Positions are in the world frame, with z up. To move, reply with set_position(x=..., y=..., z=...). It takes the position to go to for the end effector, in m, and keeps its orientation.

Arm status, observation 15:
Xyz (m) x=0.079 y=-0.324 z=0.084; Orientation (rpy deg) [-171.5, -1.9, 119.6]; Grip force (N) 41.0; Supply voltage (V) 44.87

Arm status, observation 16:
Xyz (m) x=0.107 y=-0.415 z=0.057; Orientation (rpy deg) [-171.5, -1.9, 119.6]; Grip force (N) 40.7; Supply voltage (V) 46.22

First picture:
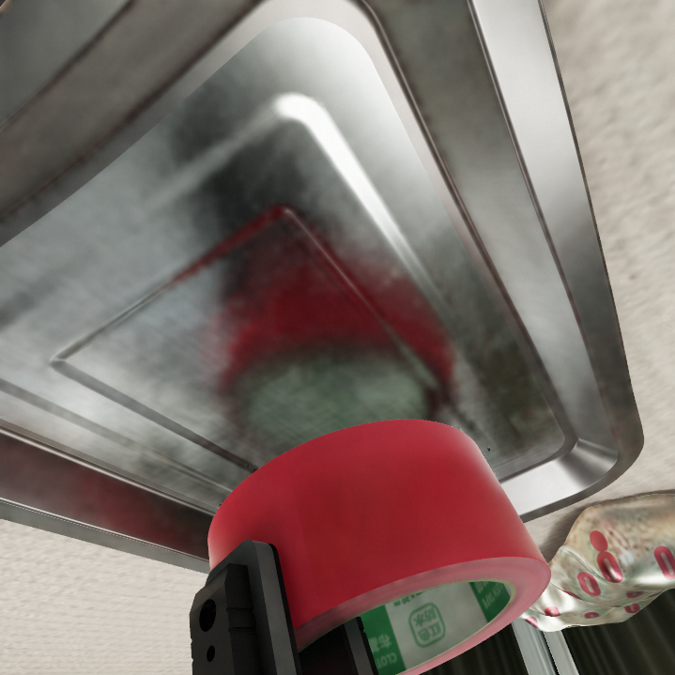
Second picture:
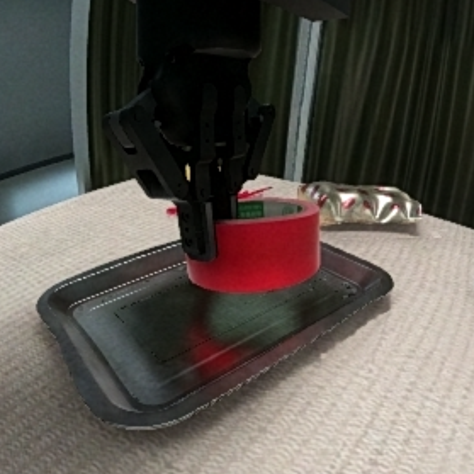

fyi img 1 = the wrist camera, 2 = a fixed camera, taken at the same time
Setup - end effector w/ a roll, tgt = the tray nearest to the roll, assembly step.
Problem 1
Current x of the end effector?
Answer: 0.107
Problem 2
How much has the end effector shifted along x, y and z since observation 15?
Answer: x=0.028 y=-0.091 z=-0.027
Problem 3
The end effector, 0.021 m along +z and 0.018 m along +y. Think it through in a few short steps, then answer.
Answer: Now at x=0.107 y=-0.415 z=0.057
Move by x=0.000 y=0.018 z=0.021
x: 0.107 + 0.000 = 0.107
y: -0.415 + 0.018 = -0.397
z: 0.057 + 0.021 = 0.078
So: set_position(x=0.107, y=-0.397, z=0.078)
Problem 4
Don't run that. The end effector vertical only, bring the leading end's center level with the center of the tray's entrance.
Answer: set_position(x=0.107, y=-0.415, z=0.046)
